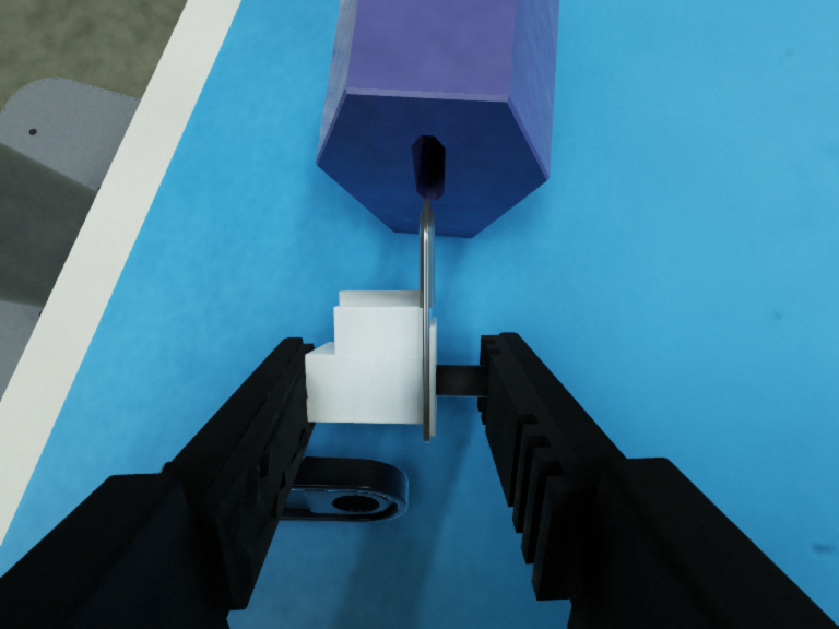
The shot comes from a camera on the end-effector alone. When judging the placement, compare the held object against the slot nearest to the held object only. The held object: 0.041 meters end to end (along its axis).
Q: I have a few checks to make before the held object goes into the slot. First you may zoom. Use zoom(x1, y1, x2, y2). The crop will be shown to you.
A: zoom(110, 60, 600, 550)
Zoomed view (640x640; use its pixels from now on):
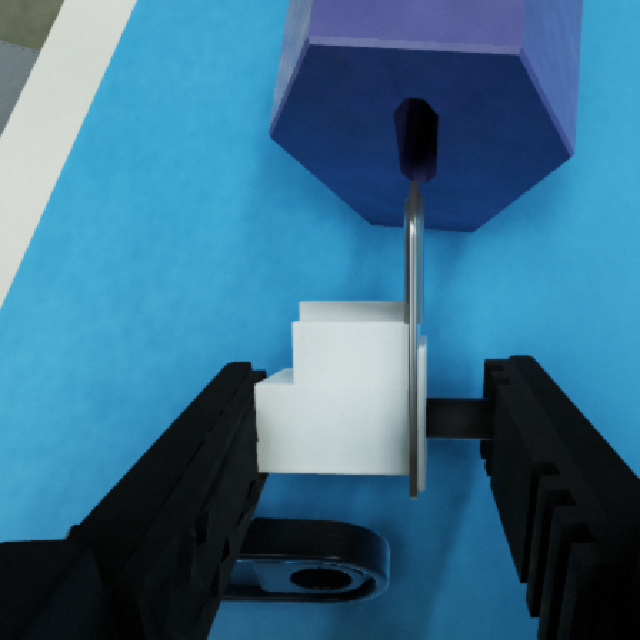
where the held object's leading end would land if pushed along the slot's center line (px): x=417, y=157
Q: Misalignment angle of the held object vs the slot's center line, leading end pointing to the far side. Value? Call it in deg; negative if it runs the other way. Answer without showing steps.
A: -13
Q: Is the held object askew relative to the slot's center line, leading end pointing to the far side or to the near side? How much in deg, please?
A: 13° to the near side
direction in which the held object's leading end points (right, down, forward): [0.00, -1.00, -0.09]
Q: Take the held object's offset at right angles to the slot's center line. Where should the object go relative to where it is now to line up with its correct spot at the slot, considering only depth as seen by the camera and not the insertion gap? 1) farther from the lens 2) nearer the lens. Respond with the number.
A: 2
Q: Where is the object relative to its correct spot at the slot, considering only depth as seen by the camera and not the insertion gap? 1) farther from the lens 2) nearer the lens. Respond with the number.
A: 1
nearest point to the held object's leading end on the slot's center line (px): x=414, y=174
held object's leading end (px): x=415, y=183
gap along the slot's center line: 0.004 m
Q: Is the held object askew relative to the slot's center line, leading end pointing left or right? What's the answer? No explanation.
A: left
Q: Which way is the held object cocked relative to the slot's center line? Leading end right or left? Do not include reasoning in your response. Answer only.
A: left
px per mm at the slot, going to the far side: 4.1
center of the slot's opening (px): x=417, y=147
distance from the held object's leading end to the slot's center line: 0.002 m
